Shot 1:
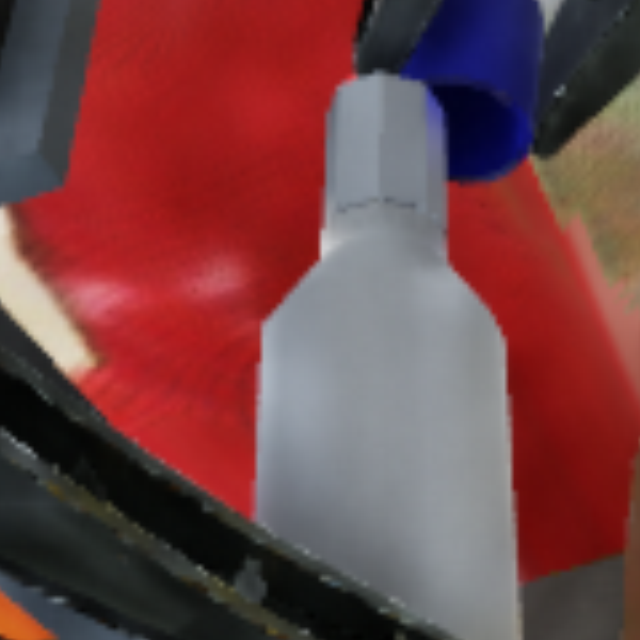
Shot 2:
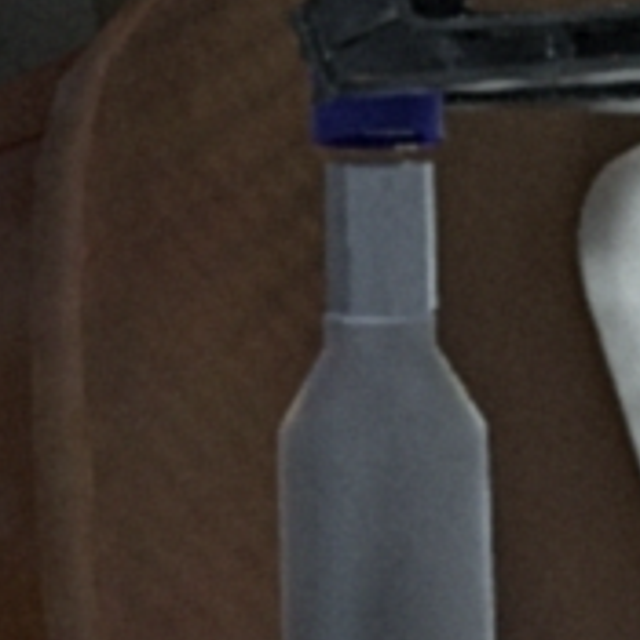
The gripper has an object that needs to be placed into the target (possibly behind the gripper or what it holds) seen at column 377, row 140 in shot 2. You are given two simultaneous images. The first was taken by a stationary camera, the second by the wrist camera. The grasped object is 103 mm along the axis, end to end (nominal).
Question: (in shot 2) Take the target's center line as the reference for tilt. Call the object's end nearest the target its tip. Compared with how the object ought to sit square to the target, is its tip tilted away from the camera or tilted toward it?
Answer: Toward it
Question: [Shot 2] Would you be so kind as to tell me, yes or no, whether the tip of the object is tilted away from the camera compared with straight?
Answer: No
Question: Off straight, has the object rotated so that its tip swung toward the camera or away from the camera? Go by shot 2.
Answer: Toward the camera
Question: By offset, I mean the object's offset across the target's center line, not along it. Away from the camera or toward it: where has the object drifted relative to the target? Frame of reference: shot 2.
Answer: Toward it
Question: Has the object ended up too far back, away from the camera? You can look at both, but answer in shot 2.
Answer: No
